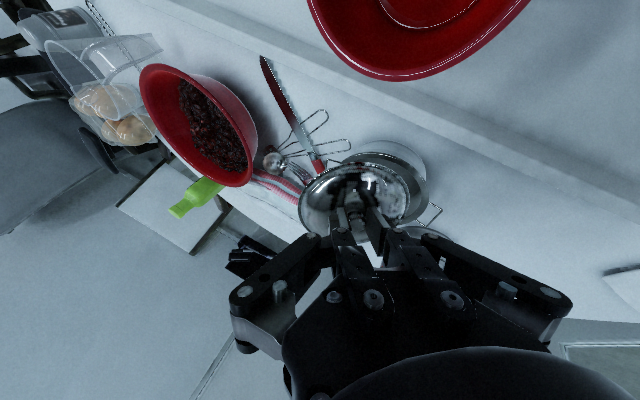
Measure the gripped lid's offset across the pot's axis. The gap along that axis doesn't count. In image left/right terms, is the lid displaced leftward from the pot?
Yes

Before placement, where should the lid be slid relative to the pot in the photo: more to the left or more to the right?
It should be slid more to the right.

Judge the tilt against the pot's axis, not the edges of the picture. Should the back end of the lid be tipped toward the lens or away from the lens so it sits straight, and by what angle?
Away from the lens, 11.3°

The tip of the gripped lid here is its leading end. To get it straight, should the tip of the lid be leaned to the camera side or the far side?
Lean it 11.3° to the camera side.

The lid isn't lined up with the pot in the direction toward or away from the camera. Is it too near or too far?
Too near

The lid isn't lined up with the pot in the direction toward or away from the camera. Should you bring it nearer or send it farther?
Farther

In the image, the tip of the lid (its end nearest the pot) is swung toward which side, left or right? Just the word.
left

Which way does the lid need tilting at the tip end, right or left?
Right
